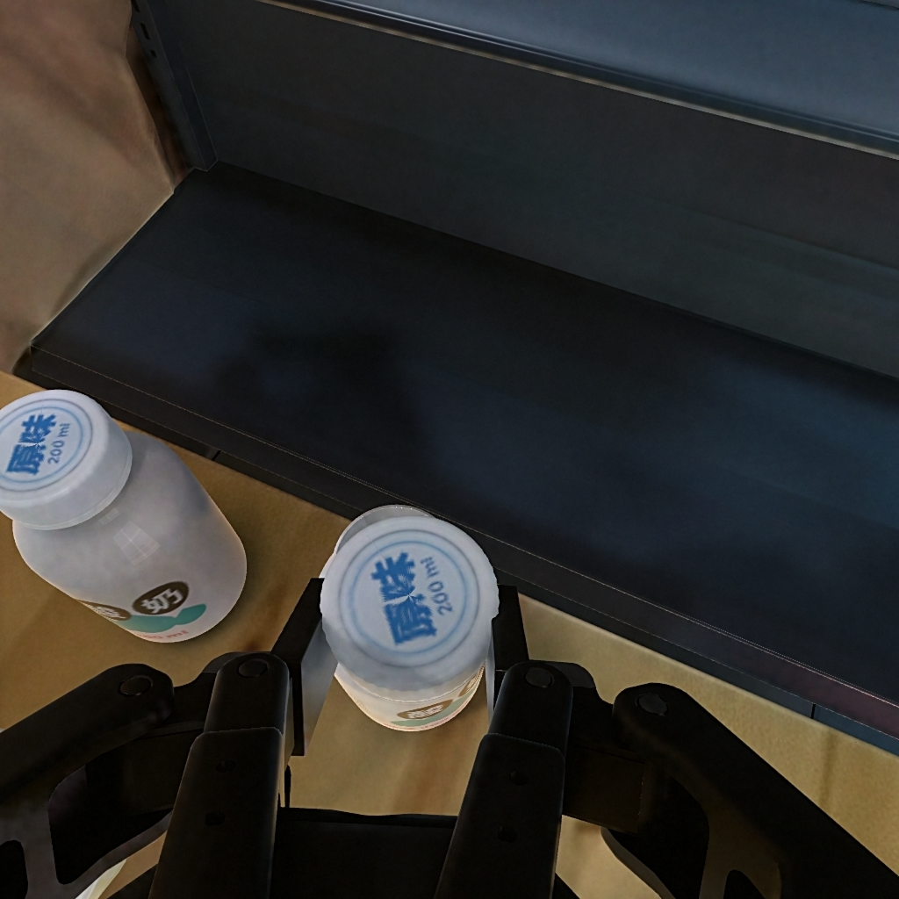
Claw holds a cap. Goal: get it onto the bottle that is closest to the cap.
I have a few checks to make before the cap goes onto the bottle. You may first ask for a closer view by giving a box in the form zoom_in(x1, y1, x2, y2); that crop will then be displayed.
zoom_in(160, 379, 680, 899)
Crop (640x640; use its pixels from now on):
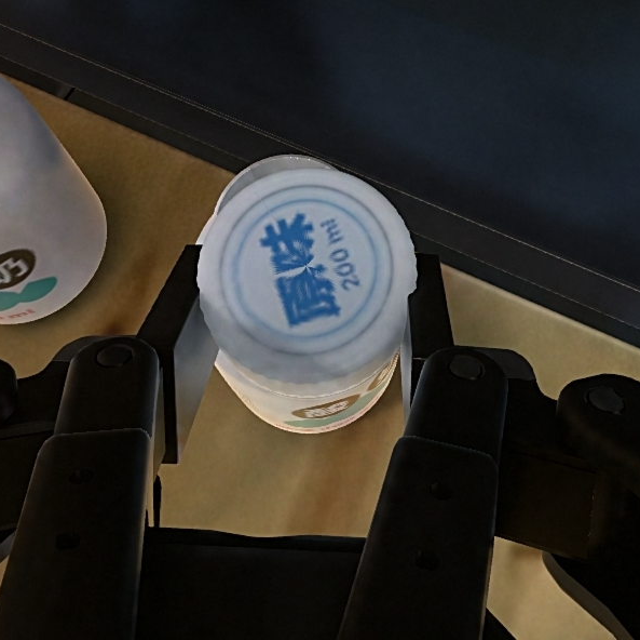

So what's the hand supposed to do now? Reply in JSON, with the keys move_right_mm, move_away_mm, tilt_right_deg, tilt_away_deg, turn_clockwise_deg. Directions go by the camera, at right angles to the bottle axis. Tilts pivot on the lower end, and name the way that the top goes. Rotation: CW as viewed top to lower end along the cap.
{"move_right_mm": -2.1, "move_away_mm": 18.2, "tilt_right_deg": 0, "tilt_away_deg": 0, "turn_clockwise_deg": 0}

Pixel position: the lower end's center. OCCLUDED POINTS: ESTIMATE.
(311, 291)

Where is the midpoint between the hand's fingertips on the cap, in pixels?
(312, 293)

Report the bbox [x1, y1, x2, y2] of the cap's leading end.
[208, 195, 413, 399]

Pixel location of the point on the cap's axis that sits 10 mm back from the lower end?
(308, 276)

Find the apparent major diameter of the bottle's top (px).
155

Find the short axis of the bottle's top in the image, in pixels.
146

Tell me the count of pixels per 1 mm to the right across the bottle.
4.7

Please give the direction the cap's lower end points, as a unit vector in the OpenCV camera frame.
[0.01, 0.49, 0.87]

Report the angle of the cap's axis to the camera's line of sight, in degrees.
15.5

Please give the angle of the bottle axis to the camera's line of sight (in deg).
20.3

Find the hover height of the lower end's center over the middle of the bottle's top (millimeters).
10.2

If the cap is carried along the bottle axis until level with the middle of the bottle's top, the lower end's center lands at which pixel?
(313, 305)

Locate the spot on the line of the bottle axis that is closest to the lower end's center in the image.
(284, 207)

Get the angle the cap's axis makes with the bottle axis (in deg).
0.5
